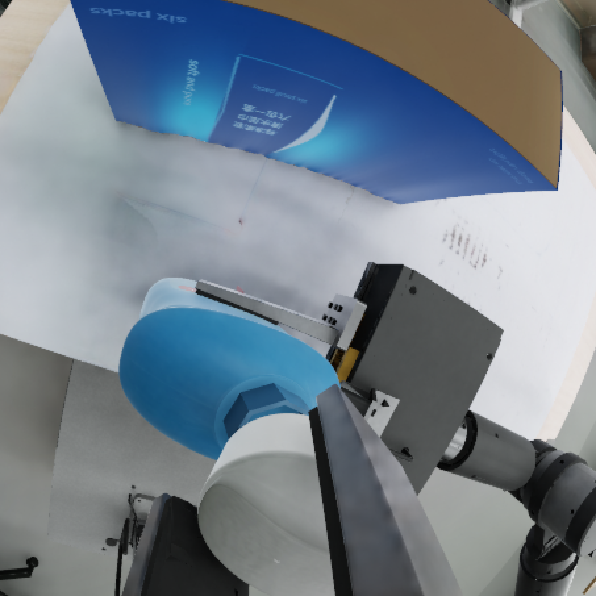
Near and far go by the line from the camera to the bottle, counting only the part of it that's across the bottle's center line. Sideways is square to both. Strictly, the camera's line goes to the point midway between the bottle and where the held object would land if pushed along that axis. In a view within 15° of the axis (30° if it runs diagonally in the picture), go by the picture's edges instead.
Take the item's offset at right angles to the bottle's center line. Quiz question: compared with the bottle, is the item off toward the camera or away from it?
Toward it

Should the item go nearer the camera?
No

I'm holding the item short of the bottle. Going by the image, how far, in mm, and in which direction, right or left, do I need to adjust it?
1.1 mm, right

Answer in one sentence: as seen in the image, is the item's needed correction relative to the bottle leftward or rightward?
Its needed correction is rightward.

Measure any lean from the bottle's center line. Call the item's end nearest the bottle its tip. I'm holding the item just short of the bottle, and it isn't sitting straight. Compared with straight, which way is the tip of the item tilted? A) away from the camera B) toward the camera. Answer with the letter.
A

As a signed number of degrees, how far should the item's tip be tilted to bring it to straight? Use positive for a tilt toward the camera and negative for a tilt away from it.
+10°

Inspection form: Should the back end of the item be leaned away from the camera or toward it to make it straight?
The back end should be leaned 10° away from the camera.

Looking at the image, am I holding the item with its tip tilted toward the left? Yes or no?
No

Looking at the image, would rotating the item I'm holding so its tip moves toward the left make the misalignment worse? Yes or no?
No

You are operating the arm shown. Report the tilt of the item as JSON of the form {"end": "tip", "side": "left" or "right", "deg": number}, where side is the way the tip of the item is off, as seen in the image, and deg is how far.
{"end": "tip", "side": "right", "deg": 19}
